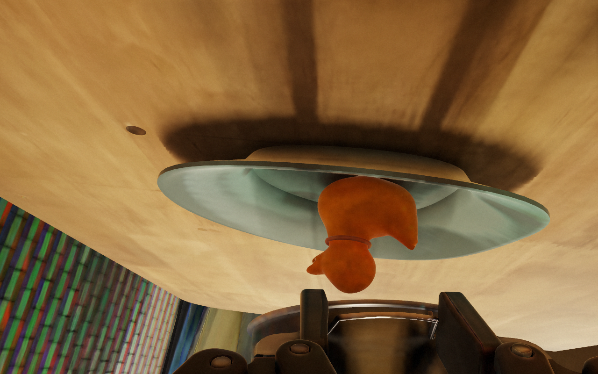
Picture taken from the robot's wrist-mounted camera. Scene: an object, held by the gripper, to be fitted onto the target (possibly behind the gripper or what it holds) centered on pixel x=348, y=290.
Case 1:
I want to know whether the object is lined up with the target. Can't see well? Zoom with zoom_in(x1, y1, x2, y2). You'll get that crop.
zoom_in(200, 64, 510, 374)
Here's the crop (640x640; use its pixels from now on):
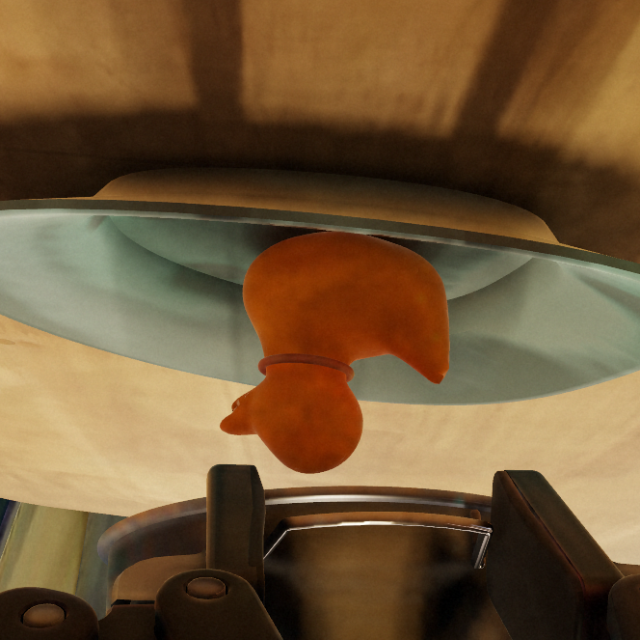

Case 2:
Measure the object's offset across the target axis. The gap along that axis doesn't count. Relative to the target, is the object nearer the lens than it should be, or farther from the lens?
Nearer

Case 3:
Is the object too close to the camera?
Yes.

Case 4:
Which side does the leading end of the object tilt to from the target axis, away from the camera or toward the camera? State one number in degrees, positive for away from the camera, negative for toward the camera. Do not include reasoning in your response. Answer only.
7

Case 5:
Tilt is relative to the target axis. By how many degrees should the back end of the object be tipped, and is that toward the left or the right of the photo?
8°, toward the left.

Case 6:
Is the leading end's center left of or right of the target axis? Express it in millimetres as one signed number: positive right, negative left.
7
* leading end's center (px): (331, 548)
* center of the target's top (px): (306, 467)
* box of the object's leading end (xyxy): [97, 482, 574, 592]
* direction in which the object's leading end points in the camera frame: [0.01, -0.88, 0.47]

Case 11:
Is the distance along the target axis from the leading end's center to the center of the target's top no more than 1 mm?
no
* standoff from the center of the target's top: 18 mm
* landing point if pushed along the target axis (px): (338, 462)
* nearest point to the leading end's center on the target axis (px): (298, 549)
